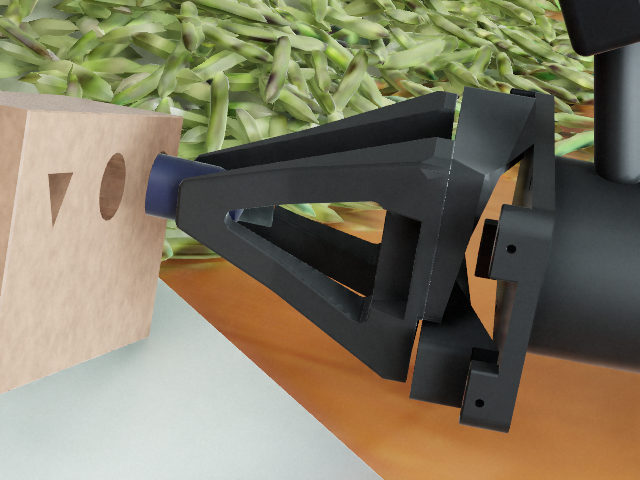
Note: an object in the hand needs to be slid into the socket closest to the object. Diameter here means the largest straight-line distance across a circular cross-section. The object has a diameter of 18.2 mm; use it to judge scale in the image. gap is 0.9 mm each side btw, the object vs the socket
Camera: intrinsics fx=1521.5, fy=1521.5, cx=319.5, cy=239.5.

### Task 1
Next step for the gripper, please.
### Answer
Tilt the object's rear end 8 deg toward the camera, pivoting on its leading end. Move the object 3 mm down in the image and 1 mm toward the camera. Then slide it straight in.
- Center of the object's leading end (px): [153, 184]
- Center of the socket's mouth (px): [112, 186]
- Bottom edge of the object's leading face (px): [146, 215]
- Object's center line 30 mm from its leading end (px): [253, 205]
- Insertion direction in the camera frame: [-0.96, -0.18, 0.20]
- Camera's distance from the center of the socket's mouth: 44.7 cm
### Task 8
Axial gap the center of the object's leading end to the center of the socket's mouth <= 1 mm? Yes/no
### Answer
No
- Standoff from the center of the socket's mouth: 12 mm
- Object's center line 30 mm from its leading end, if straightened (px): [251, 202]
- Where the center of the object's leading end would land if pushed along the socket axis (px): [116, 177]
